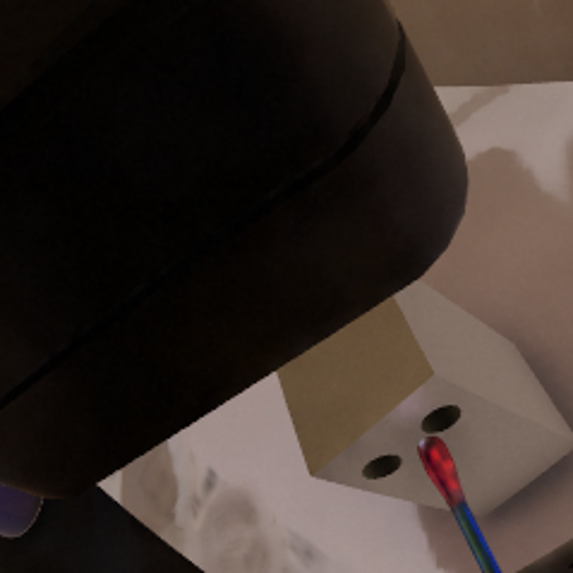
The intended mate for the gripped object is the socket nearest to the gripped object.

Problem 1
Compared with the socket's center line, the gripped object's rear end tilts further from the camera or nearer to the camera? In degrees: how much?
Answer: nearer, 1°
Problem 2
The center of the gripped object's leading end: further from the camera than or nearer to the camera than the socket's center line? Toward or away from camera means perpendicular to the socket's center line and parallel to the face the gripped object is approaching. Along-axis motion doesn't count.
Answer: nearer
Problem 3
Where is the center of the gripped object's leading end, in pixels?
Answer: x=426, y=438
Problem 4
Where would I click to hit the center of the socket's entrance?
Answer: x=441, y=419
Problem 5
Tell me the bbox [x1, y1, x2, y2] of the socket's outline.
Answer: [420, 405, 461, 433]
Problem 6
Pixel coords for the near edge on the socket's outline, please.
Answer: x=436, y=409
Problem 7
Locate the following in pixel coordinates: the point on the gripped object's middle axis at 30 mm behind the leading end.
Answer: x=485, y=558
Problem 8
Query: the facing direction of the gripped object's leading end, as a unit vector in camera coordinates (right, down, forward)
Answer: [-0.37, -0.58, 0.72]
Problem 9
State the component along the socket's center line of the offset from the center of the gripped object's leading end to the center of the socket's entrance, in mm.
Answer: 4.2 mm
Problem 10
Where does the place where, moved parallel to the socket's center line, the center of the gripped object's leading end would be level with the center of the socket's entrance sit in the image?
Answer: x=419, y=423
